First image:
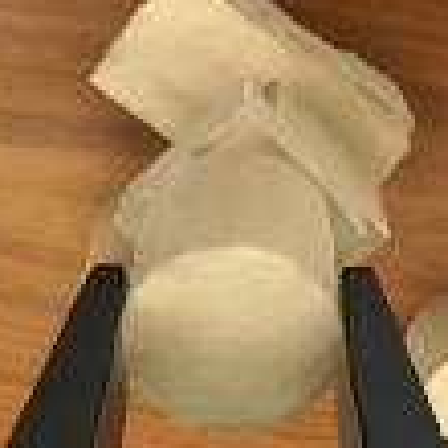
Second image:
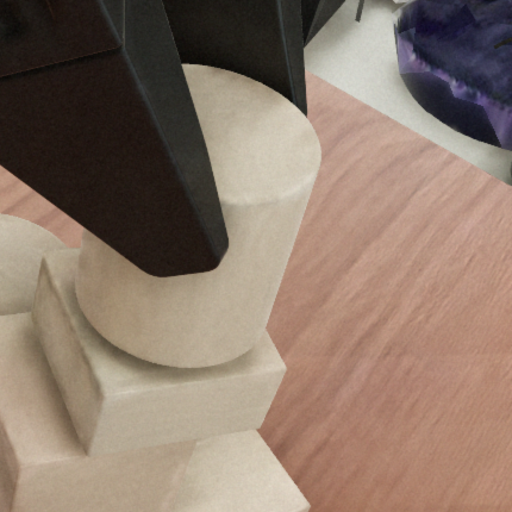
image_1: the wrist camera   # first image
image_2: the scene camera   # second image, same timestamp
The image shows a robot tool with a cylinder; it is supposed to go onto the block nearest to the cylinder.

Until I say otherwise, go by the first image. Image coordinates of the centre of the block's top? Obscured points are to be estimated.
(240, 231)
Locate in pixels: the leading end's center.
(237, 234)
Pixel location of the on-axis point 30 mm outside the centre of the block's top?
(235, 330)
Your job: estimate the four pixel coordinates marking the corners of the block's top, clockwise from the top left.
(110, 224), (244, 105), (370, 236), (236, 343)
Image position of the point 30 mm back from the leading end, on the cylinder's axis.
(232, 345)
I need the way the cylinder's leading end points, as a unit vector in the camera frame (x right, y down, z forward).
[0.05, -0.36, 0.93]
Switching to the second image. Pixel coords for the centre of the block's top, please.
(164, 308)
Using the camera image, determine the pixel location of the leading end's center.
(172, 296)
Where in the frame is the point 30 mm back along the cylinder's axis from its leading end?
(215, 130)
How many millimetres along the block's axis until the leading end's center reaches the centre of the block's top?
2 mm
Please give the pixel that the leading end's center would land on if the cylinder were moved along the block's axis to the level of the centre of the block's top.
(169, 308)
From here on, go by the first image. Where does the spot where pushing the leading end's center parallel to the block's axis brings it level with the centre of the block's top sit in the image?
(237, 228)
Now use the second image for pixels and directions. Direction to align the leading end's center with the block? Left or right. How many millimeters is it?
left, 1 mm
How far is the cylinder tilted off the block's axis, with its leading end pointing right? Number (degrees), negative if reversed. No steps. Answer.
3
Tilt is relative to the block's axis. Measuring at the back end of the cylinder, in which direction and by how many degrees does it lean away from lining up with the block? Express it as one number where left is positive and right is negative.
+3°
